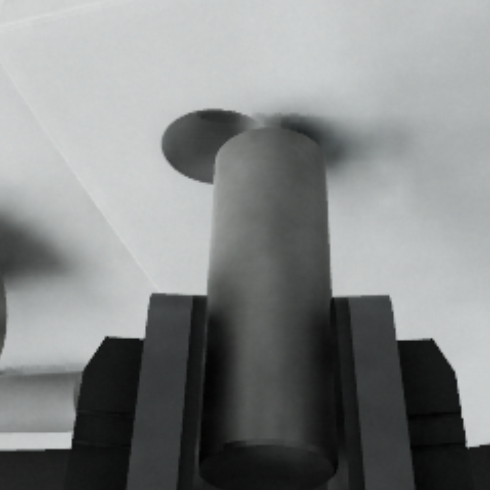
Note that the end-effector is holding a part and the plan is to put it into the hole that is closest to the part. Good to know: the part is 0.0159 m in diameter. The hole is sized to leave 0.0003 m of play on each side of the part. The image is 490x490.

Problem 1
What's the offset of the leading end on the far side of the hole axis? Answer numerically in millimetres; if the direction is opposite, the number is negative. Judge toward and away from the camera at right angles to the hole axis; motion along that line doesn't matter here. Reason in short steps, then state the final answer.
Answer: Leading end at (270, 163), hole at (218, 149)
Gap along the axis ≈ 3.7 mm
Pushed straight in, it lands at (271, 144)
Its miss has a component of 7.9 px to the near side
Scale that way ≈ 4.48 px/mm
Offset = 7.9 / 4.48 = 1.8 mm
Answer: -1.8
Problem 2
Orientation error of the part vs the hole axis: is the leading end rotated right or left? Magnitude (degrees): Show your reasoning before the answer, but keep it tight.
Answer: Leading end at (270, 163)
30 mm back along its center line: (268, 335)
If it were straight, that would be at (263, 337)
The difference has a component of 5.2 px right
At about 8.13 px/mm, that's 5.2 / 8.13 = 0.6 mm
Its back end leans asin(0.6 / 30) = 1° that way, so its leading end points left
Answer: left, 1°
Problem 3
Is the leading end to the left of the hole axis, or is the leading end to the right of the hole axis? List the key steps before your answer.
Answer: Leading end at (270, 163), hole at (218, 149)
Gap along the axis ≈ 3.7 mm
Pushed straight in, it lands at (271, 144)
Its miss has a component of 52.5 px right
Scale that way ≈ 6.77 px/mm
Offset = 52.5 / 6.77 = 7.8 mm
Answer: right
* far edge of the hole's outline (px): (216, 185)
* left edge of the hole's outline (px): (161, 144)
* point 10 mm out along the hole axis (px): (213, 200)
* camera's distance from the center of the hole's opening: 14.8 cm
